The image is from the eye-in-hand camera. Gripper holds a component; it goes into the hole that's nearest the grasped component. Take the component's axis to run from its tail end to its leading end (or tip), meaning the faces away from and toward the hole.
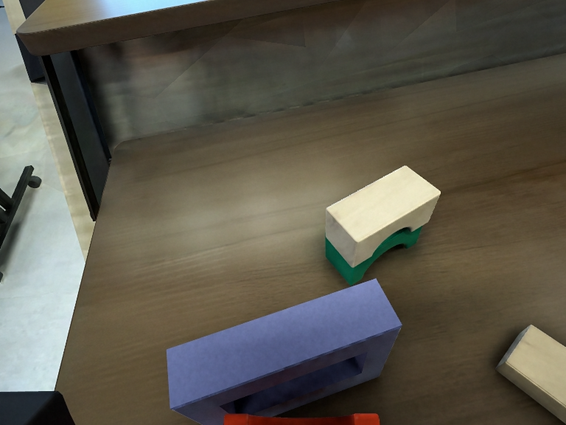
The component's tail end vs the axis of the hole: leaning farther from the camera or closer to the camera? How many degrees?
4° farther
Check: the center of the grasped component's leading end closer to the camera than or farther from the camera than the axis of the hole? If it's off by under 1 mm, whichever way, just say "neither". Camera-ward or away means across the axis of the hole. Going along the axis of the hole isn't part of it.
closer
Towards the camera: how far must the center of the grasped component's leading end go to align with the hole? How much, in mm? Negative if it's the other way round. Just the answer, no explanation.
-2.4
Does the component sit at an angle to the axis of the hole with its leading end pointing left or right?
right
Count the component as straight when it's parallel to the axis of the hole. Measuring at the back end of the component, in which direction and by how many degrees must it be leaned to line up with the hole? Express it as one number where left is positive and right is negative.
-18°
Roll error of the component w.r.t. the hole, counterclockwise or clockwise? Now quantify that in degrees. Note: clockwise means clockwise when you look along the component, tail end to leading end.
4° clockwise
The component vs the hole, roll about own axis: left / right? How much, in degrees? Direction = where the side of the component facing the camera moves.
4° right
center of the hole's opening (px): (298, 387)
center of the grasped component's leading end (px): (300, 416)
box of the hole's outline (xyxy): [219, 351, 367, 419]
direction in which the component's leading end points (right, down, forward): [0.01, -0.80, 0.60]
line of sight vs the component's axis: 85°
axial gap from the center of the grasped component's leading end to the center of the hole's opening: 11.2 mm
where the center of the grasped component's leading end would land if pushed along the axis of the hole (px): (292, 388)
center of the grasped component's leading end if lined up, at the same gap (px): (306, 415)
